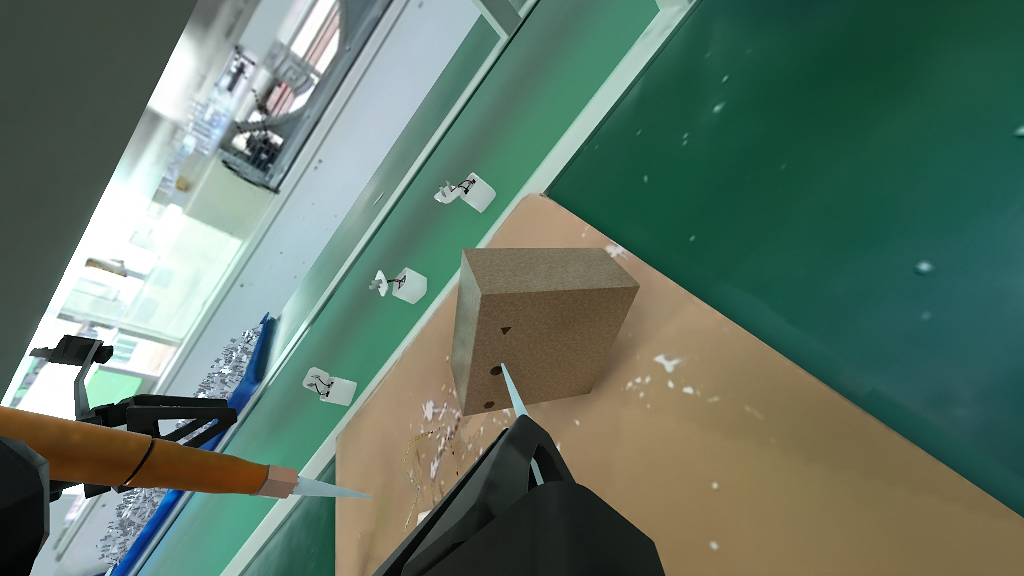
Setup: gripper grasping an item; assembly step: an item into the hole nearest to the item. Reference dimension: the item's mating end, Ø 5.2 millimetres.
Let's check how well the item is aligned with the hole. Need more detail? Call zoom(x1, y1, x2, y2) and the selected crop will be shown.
zoom(450, 320, 550, 420)
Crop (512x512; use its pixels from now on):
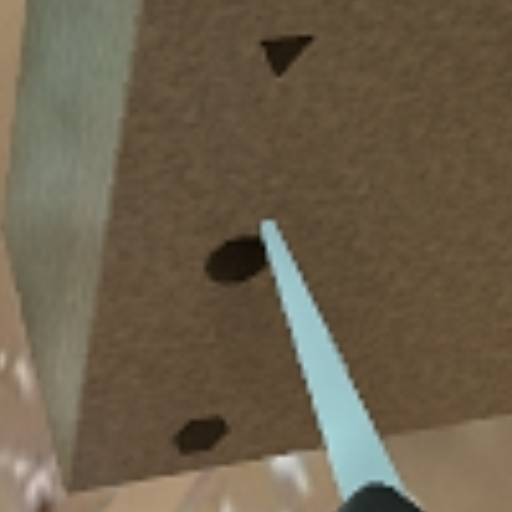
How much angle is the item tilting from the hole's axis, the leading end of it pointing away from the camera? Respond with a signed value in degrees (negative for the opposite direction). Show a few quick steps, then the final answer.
If it were straight, the item would be seen about 52° from end-on
It's seen about 52° from end-on
Its back end leans 52 - 52 = 0°
Final answer: 0
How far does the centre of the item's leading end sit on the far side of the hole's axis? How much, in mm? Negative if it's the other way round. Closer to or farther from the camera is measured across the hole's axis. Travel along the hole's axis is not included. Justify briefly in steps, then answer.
Leading end at x=267, y=225, hole at x=238, y=260
Gap along the axis ≈ 3.0 mm
Pushed straight in, it lands at x=258, y=201
Its miss has a component of 47.5 px toward the camera
Scale that way ≈ 6.65 px/mm
Offset = 47.5 / 6.65 = 7.1 mm
Final answer: -7.1
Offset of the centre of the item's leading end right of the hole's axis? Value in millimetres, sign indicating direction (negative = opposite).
+3.7
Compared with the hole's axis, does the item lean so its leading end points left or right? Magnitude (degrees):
0 degrees
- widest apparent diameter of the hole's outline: 71 px
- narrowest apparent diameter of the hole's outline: 43 px
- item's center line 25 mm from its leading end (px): x=357, y=455
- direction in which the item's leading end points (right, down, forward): [-0.31, -0.58, 0.75]
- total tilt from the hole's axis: 0 degrees
